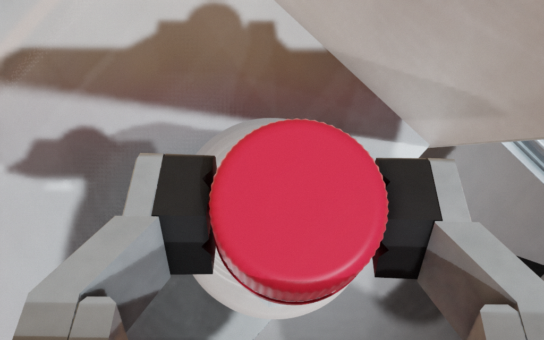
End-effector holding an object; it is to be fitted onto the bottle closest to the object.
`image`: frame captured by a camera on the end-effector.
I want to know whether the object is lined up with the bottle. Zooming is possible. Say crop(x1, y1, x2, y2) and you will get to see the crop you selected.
crop(180, 50, 470, 340)
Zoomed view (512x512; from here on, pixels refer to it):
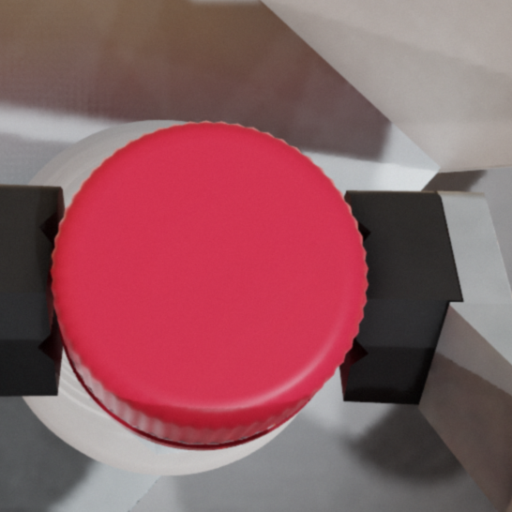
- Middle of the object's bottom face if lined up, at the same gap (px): (192, 352)
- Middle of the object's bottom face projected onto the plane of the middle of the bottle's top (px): (196, 304)
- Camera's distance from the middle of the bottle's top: 13.0 cm
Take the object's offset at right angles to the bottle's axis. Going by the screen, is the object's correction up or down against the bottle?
The correction is down on the screen.
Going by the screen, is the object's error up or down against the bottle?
The error is up on the screen.
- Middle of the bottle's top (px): (189, 347)
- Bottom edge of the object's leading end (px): (201, 450)
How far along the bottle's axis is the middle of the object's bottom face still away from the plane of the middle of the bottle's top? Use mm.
Unclear when looking along the axis: probably 0 to 13 mm. A side view would settle it.
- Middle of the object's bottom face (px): (198, 308)
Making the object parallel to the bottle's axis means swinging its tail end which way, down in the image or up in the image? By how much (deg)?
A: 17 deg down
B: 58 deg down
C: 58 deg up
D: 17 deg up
A
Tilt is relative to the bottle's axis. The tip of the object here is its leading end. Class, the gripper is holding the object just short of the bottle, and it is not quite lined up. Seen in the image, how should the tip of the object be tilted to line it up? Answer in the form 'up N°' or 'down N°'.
up 17°
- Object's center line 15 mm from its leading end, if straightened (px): (210, 323)
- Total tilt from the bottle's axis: 17 deg
